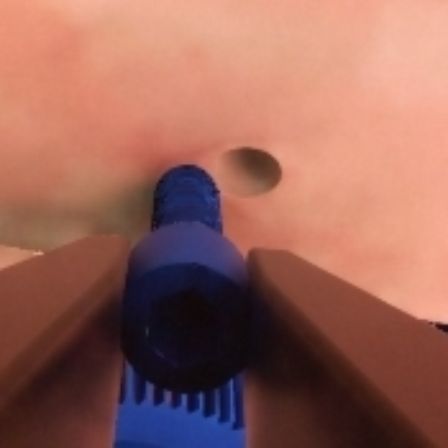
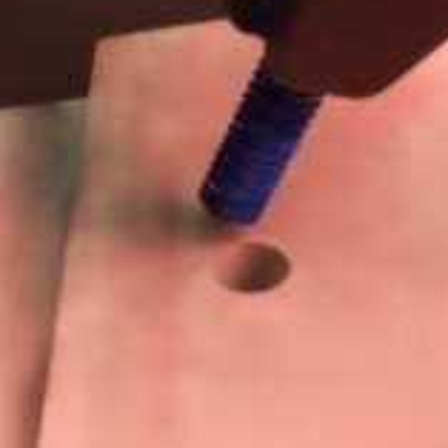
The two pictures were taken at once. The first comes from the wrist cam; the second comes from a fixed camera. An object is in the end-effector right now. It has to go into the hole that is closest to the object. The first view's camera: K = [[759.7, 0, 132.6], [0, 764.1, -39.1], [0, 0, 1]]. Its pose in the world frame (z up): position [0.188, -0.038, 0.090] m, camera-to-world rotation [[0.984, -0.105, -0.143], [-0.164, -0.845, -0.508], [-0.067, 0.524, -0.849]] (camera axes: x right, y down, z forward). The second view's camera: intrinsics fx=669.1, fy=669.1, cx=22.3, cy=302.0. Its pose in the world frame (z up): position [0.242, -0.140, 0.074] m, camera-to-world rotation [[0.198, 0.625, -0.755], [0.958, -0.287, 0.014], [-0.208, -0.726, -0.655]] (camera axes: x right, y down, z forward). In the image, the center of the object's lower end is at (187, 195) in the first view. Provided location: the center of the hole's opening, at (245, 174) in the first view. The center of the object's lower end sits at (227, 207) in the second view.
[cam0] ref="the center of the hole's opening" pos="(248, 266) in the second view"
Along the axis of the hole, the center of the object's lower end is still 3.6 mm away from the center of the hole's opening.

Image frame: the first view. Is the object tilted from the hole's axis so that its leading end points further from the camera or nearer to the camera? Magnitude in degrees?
25° further
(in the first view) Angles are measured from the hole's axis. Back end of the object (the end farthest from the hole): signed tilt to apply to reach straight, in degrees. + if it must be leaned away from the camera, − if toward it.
25°
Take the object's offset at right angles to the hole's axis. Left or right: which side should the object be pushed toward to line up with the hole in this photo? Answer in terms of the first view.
right
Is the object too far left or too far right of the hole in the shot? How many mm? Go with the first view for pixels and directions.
Left, 7.4 mm
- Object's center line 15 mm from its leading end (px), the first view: (186, 256)
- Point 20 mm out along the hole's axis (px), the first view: (256, 319)
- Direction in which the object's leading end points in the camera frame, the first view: [0.07, -0.12, 0.99]
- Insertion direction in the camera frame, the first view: [0.07, -0.52, 0.85]
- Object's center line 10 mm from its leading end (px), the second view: (264, 133)
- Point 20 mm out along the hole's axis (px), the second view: (251, 110)
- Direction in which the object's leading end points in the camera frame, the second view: [-0.22, 0.74, 0.63]
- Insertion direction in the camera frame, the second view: [0.21, 0.73, 0.66]
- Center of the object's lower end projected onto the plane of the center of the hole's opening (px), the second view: (228, 230)
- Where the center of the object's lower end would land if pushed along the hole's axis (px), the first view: (187, 173)
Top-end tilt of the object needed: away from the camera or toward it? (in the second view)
The top end needs tilting 8° toward the camera.
